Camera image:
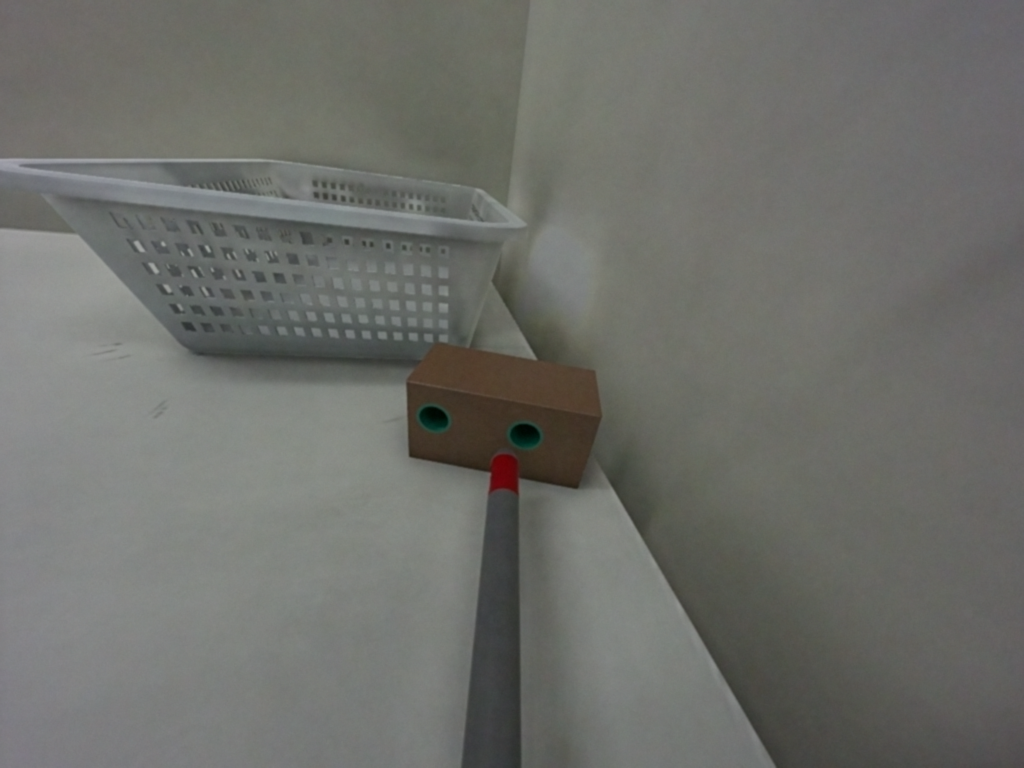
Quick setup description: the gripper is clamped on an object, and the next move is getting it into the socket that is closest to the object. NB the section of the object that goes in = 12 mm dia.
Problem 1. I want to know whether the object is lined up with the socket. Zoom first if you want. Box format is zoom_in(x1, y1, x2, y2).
zoom_in(440, 360, 620, 540)
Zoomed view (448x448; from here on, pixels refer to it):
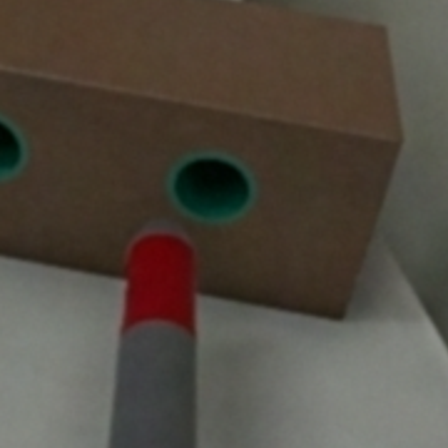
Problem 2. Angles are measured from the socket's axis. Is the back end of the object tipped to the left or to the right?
right
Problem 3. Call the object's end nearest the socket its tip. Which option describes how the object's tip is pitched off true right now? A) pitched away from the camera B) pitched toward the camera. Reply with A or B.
A
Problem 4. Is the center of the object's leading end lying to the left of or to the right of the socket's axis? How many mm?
left, 7.2 mm
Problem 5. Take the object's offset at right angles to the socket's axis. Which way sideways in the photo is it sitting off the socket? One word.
left
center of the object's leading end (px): [162, 234]
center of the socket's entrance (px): [211, 188]
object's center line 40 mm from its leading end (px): [154, 423]
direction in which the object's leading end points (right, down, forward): [0.01, -0.46, 0.89]
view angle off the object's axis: 38.7 degrees
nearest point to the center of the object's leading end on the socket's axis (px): [203, 240]
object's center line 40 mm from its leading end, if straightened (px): [119, 432]
